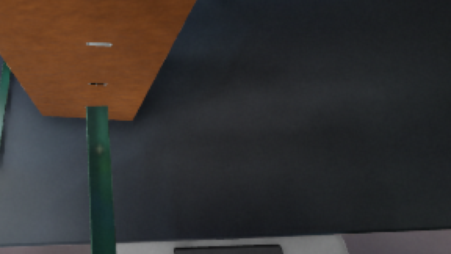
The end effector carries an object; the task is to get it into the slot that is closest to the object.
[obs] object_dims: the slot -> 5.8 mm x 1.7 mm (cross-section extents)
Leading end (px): (96, 106)
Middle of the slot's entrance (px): (99, 44)
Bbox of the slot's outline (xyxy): [87, 42, 110, 46]
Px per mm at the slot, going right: 3.9
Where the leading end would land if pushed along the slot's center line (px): (99, 44)
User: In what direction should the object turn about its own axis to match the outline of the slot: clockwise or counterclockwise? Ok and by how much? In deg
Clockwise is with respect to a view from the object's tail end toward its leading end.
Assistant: Hard to tell from this view: probably between 2 degrees clockwise and 32 degrees counterclockwise. I'd look again from closer, or from another side.
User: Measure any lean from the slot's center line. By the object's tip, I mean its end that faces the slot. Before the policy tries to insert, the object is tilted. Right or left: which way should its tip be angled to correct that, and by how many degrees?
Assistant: Right, 5 degrees
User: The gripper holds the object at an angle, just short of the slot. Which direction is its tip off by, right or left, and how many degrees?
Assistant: Left, 5 degrees
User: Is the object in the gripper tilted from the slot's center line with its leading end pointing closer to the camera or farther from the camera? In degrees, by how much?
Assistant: Closer, 7 degrees
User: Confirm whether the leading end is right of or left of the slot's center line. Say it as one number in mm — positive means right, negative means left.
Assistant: 0
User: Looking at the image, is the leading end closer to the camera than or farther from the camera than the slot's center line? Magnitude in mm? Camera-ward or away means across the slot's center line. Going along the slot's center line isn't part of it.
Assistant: 0 mm
